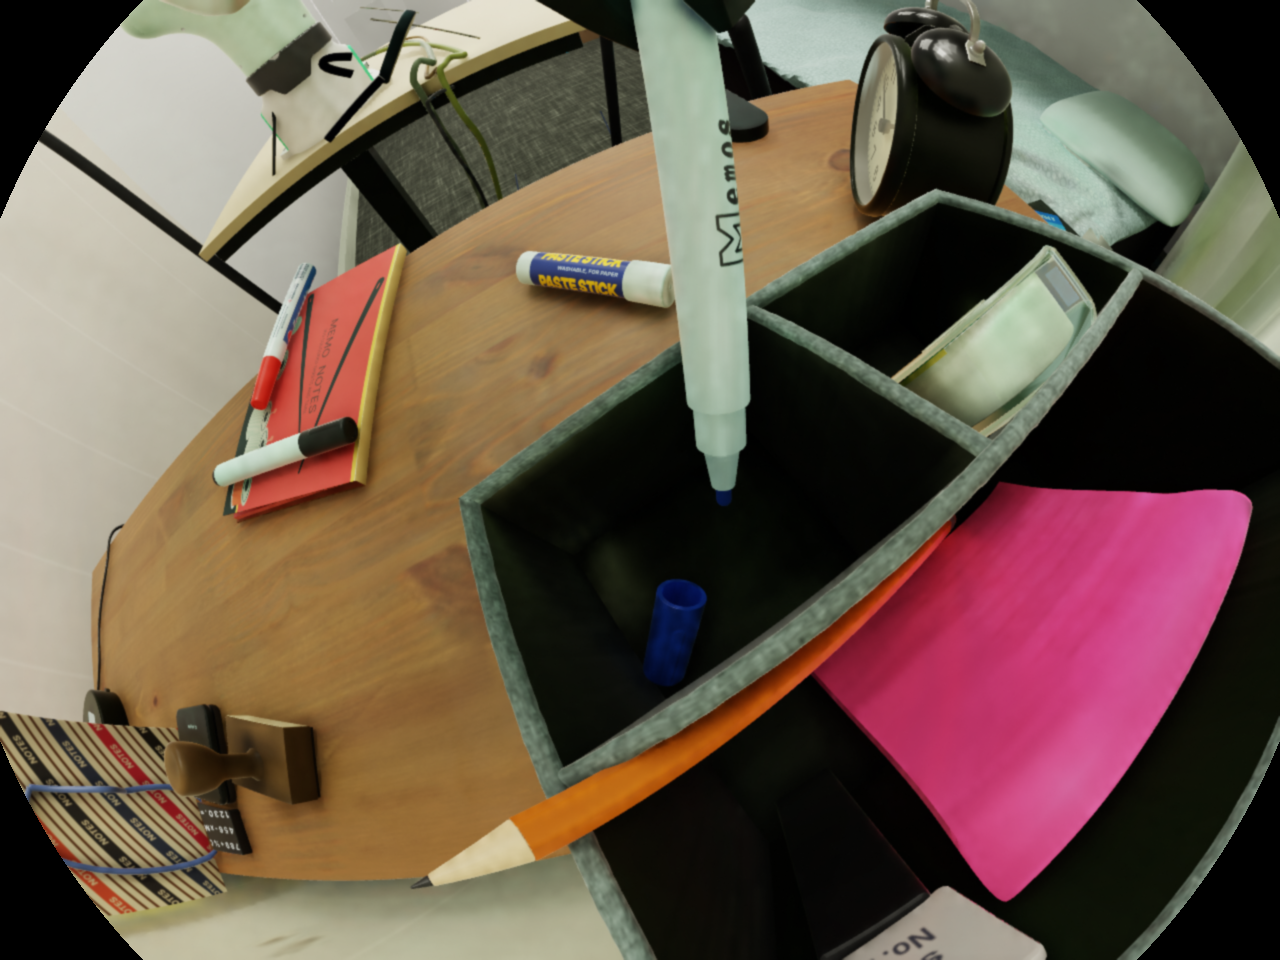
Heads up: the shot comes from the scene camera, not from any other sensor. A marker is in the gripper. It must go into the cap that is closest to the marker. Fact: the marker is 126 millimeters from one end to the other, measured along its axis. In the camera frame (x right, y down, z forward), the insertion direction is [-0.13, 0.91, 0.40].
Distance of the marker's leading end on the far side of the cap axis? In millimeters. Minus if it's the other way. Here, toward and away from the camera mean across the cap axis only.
-2.2
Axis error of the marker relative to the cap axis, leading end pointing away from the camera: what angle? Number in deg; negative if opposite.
14
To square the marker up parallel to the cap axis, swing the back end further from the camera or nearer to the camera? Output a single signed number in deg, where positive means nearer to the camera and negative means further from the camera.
-14
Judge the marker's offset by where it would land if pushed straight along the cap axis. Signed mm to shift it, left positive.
5.6 mm
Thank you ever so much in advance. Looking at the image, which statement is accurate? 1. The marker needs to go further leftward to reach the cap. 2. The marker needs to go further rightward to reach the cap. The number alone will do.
1
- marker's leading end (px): (724, 502)
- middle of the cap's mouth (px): (682, 593)
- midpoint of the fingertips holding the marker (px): (688, 23)
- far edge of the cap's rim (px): (685, 582)
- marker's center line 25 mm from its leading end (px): (719, 416)
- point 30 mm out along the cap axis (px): (701, 504)
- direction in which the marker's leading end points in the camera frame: [0.14, 0.82, 0.55]
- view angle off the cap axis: 54 deg
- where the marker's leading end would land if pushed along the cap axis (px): (699, 602)
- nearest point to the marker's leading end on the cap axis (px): (704, 494)
